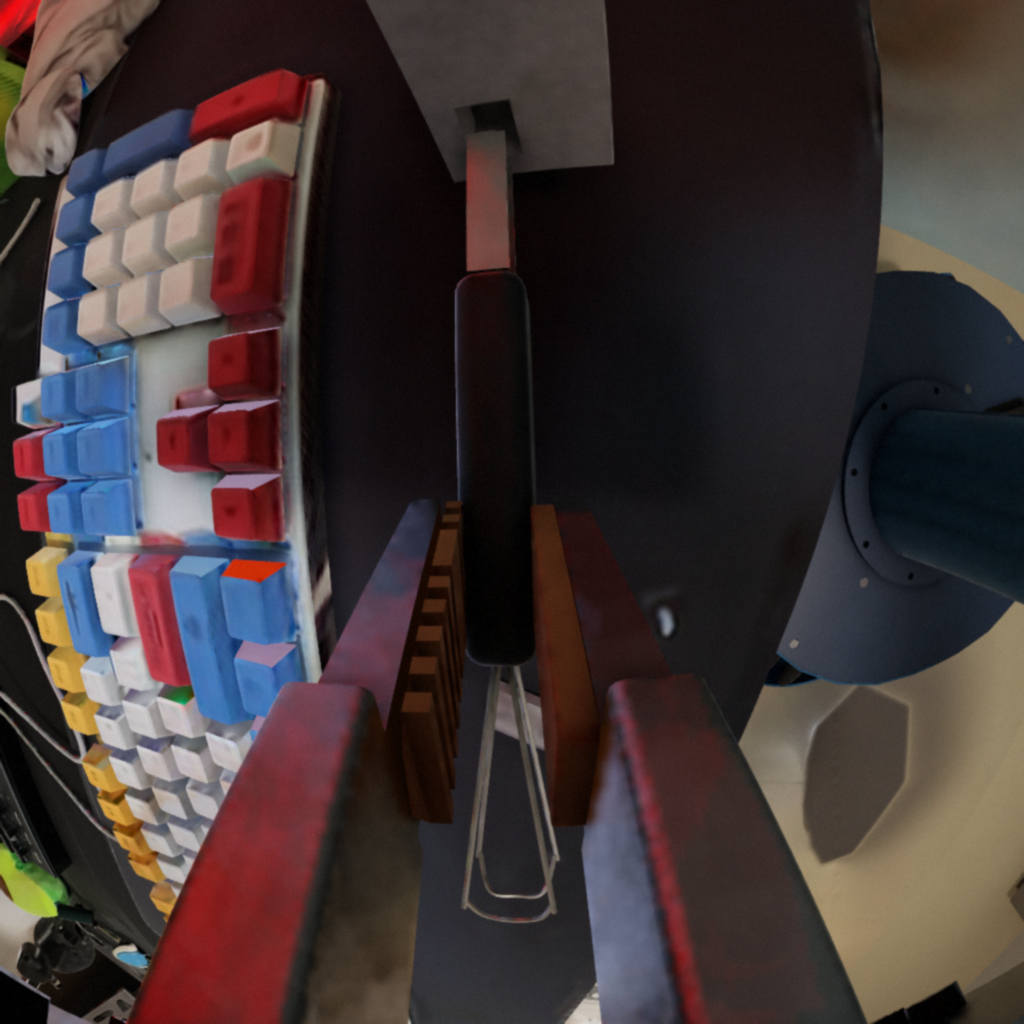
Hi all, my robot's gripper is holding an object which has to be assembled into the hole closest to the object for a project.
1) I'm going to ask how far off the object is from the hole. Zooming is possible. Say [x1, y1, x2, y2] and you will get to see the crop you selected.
[350, 90, 620, 360]
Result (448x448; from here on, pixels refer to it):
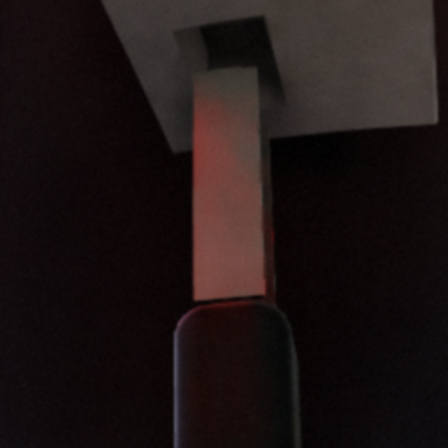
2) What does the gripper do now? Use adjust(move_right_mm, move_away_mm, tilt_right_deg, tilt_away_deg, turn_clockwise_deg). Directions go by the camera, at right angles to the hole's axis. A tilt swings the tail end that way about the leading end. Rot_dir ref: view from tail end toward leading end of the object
adjust(-0.1, -2.2, -1, -6, -4)
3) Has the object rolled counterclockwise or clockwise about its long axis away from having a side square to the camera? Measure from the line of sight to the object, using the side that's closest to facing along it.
Counterclockwise
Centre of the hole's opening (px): [232, 68]
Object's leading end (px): [233, 97]
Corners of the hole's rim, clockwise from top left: [171, 30], [263, 15], [287, 105], [205, 117]
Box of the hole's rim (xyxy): [171, 15, 287, 117]
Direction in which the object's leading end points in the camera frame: [-0.03, -1.00, -0.03]
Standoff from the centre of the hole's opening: 2 mm
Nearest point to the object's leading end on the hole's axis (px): [232, 83]
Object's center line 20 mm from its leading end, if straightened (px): [232, 247]
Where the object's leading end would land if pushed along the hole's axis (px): [233, 83]
